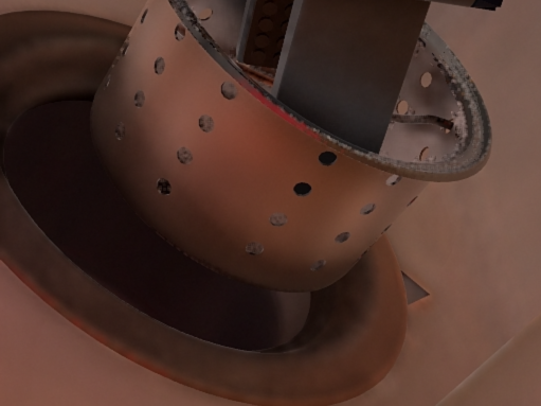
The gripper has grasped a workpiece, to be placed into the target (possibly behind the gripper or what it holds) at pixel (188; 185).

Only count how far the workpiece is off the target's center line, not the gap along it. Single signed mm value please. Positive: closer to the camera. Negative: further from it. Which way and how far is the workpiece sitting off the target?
-2.1
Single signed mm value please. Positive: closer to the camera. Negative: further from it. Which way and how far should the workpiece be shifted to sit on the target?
2.1
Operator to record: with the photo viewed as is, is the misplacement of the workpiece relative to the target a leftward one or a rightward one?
Rightward
